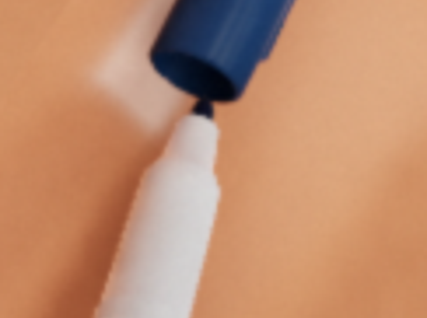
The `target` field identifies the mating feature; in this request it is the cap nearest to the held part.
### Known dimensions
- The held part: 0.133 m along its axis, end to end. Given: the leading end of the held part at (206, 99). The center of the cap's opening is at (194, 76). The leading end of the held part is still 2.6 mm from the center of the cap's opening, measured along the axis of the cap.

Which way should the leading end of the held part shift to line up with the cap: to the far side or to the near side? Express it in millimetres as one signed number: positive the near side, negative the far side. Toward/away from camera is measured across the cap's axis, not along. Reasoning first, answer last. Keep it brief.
Leading end at (206, 99), cap at (194, 76)
Gap along the axis ≈ 2.6 mm
Pushed straight in, it lands at (216, 79)
Its miss has a component of 7.3 px to the near side
Scale that way ≈ 3.71 px/mm
Offset = 7.3 / 3.71 = 2.0 mm
Answer: -2.0
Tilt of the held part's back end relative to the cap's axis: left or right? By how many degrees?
7 degrees right
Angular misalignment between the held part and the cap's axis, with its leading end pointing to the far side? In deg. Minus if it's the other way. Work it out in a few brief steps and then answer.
If it were straight, the held part would be seen about 67° from end-on
It's seen about 47° from end-on
Its back end leans 67 - 47 = 20° to the near side, so its leading end points to the far side
Answer: 20
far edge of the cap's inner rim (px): (186, 92)
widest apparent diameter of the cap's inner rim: 92 px
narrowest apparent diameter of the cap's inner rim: 36 px
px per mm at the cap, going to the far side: 3.7
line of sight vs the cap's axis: 67 degrees
